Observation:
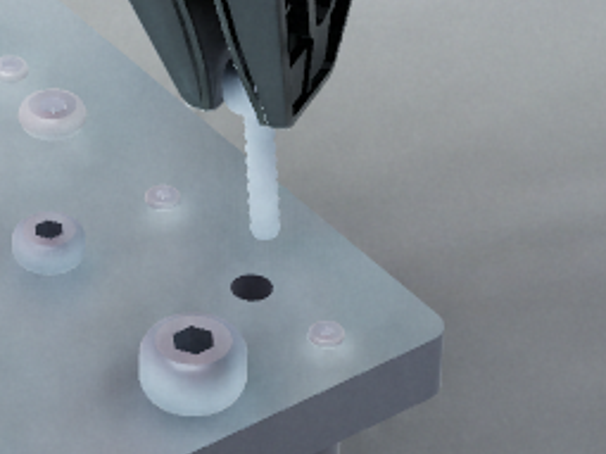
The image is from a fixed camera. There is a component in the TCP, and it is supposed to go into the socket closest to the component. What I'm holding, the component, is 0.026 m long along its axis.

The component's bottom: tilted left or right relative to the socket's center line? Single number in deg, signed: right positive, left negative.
4
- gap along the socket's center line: 2.4 mm
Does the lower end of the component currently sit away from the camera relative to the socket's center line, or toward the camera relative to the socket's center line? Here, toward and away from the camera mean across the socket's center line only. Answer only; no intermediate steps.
away
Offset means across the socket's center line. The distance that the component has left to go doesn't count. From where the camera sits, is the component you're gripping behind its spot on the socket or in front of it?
Behind
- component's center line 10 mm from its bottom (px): (261, 163)
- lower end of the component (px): (265, 232)
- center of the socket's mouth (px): (251, 287)
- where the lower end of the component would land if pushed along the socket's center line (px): (265, 247)
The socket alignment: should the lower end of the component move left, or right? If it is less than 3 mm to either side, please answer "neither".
neither
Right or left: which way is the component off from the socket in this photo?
It's off to the right.
